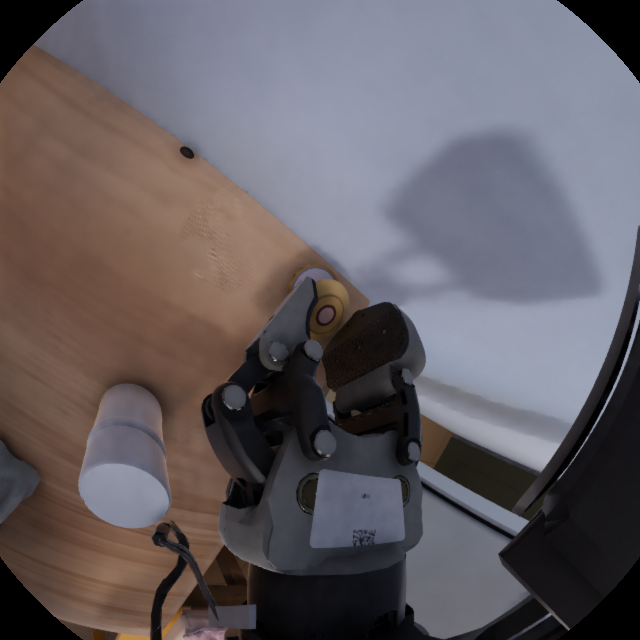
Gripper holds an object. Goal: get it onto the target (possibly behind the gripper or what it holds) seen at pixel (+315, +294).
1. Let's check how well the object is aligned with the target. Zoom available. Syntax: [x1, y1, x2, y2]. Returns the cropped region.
[230, 260, 380, 410]
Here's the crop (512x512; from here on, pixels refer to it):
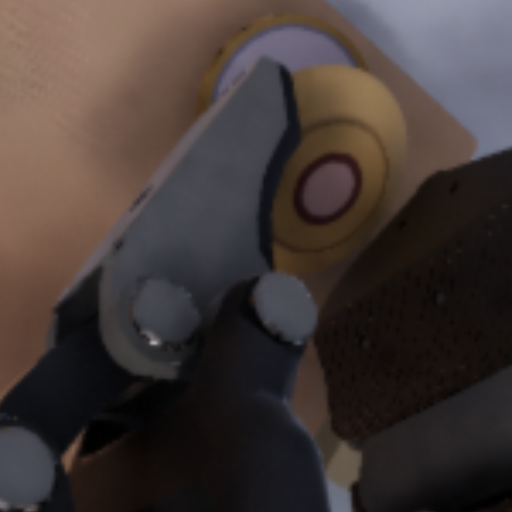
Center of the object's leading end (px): (311, 175)
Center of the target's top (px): (293, 117)
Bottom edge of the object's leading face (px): (271, 276)
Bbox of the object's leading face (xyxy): [204, 65, 406, 276]
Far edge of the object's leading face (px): (397, 189)
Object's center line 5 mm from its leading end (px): (326, 188)
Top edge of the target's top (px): (313, 16)
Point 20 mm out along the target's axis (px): (355, 127)
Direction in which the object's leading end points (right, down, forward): [-0.49, -0.44, 0.75]
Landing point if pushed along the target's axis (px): (251, 160)
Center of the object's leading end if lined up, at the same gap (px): (355, 127)

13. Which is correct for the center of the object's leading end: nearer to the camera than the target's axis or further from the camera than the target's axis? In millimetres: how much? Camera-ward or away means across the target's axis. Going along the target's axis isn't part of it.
Nearer, 7 mm

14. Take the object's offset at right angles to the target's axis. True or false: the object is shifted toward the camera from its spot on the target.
True

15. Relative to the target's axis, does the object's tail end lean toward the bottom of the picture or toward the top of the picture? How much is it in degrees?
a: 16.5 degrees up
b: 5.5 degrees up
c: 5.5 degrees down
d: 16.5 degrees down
d

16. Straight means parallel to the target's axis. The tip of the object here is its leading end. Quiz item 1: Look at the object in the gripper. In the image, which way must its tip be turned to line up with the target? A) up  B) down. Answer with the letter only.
B

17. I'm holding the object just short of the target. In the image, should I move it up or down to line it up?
up

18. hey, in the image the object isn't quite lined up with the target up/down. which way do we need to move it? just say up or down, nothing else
up

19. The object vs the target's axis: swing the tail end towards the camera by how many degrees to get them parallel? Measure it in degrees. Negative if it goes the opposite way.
2.6
